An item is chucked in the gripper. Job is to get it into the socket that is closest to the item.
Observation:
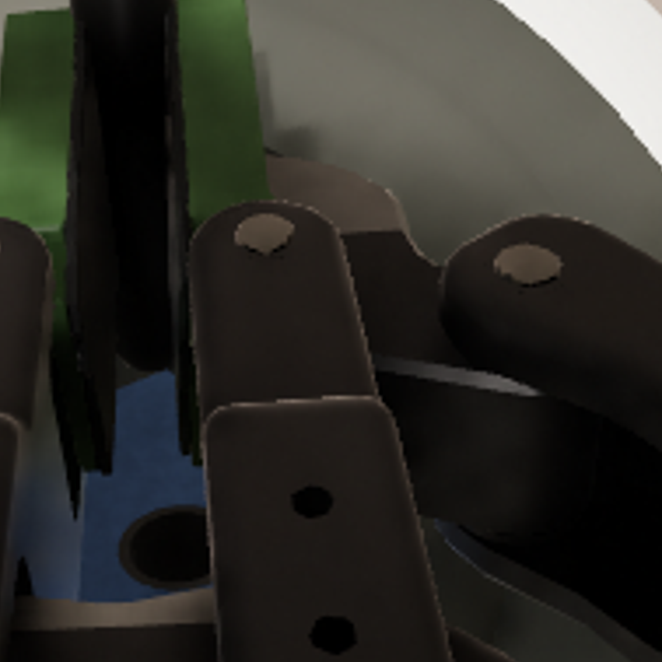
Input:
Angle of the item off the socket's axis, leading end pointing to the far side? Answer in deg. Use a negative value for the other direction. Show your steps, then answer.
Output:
If it were straight, the item would be seen about 56° from end-on
It's seen about 71° from end-on
Its rear end leans 71 - 56 = 15° to the far side, so its leading end points to the near side
Answer: -15

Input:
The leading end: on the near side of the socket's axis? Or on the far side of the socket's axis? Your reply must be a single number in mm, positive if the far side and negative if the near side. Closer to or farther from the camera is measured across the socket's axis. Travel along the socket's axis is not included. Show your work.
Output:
Leading end at (155, 362), socket at (179, 546)
Gap along the axis ≈ 26.2 mm
Pushed straight in, it lands at (179, 549)
Its miss has a component of 2.8 px to the near side
Scale that way ≈ 5.83 px/mm
Offset = 2.8 / 5.83 = 0.5 mm
Answer: -0.5

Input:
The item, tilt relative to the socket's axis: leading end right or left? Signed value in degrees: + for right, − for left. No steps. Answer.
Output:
-2
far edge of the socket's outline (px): (175, 512)
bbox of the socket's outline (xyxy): [128, 511, 231, 582]
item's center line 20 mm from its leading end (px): (139, 182)
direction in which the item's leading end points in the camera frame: [0.10, 0.97, 0.20]
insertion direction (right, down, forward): [0.14, 0.89, 0.44]
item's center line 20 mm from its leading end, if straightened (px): (134, 199)
